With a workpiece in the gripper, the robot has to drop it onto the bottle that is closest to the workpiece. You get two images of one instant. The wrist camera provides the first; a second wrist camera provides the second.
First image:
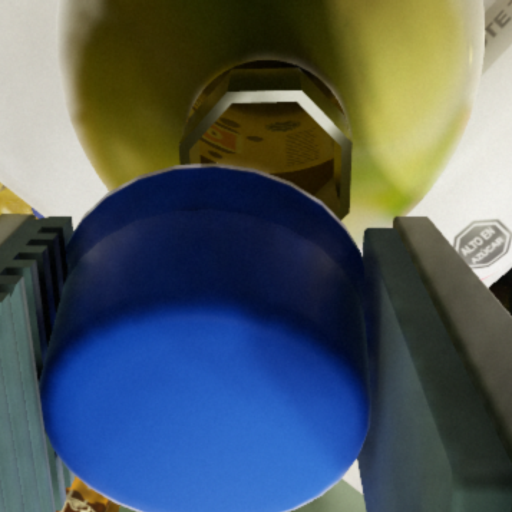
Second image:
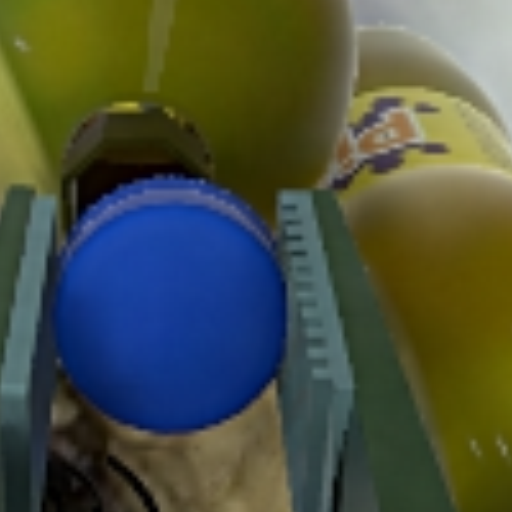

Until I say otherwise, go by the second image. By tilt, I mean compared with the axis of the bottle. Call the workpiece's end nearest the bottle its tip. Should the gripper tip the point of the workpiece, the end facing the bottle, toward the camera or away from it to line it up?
Toward the camera

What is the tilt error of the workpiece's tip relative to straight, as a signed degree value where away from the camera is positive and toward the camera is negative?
+13°

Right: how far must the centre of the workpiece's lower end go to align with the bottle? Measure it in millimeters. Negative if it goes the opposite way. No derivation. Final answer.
-5

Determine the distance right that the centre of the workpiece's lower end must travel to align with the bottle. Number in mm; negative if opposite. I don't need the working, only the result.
-5

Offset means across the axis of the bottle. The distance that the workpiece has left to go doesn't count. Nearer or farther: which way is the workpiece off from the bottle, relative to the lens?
Nearer

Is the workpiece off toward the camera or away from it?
toward
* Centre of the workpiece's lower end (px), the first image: (214, 301)
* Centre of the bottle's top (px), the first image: (264, 180)
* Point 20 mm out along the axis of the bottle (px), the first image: (262, 233)
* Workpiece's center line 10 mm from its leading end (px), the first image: (209, 368)
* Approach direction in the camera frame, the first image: [0.02, -0.55, 0.83]
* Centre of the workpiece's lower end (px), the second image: (170, 293)
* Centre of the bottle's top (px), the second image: (137, 207)
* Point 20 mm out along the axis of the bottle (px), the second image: (136, 257)
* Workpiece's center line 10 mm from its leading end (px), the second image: (171, 309)
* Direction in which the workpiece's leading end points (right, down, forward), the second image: [0.02, -0.04, 1.00]
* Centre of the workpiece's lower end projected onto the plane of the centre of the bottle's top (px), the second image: (167, 199)
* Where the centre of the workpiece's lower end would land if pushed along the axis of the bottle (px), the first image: (230, 190)

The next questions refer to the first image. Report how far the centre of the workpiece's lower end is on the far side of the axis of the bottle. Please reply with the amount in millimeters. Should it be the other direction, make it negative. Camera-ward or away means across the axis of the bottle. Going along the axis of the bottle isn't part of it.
+2

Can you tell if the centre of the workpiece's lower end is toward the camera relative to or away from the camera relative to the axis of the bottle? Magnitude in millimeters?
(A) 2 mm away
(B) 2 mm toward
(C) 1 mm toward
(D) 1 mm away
A
